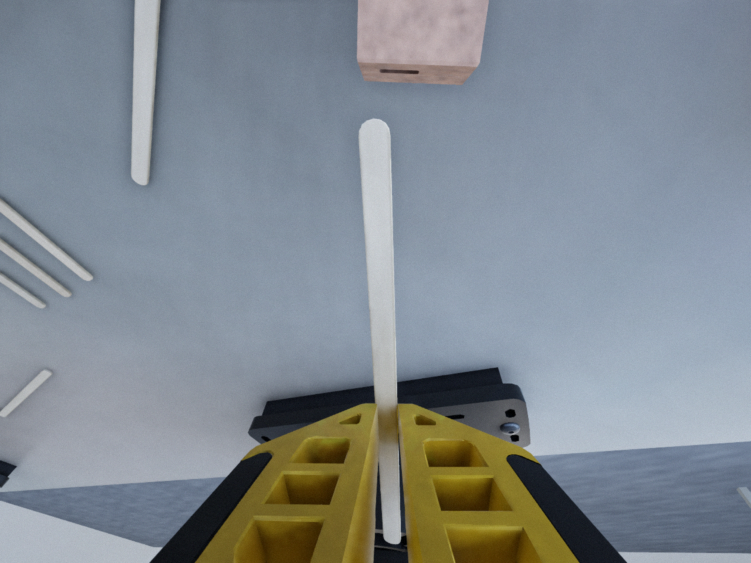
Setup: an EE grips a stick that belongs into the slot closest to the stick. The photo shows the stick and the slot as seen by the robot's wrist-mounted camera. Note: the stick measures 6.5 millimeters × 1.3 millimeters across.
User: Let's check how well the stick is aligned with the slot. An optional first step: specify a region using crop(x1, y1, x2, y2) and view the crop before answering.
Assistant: crop(270, 60, 500, 290)
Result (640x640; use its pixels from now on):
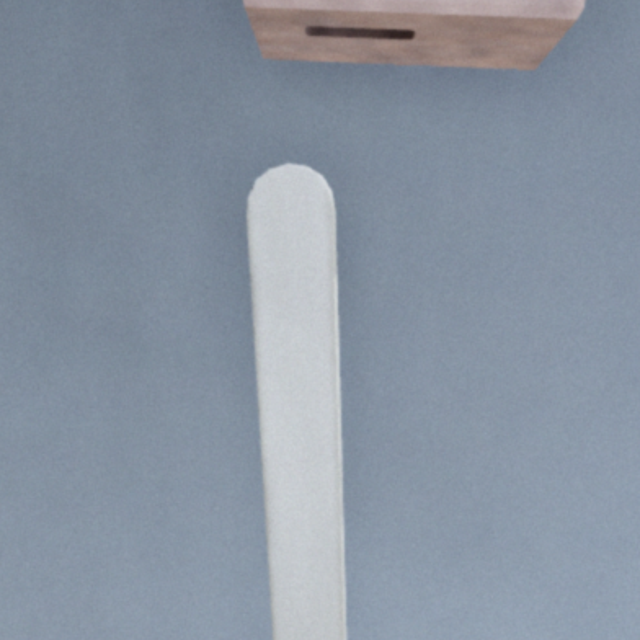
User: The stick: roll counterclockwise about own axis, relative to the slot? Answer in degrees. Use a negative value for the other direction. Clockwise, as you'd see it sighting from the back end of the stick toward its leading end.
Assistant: 9
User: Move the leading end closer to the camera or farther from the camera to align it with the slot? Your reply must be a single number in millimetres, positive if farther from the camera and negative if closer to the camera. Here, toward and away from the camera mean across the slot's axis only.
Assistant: 0.1
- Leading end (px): x=288, y=164
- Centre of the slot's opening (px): x=359, y=33
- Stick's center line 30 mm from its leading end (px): x=306, y=563
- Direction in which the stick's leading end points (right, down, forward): [-0.05, -0.93, -0.37]
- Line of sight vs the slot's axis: 76°
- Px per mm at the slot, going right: 14.7
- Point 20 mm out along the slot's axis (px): x=339, y=341
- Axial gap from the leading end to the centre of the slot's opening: 8.1 mm
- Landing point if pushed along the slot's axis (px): x=293, y=29
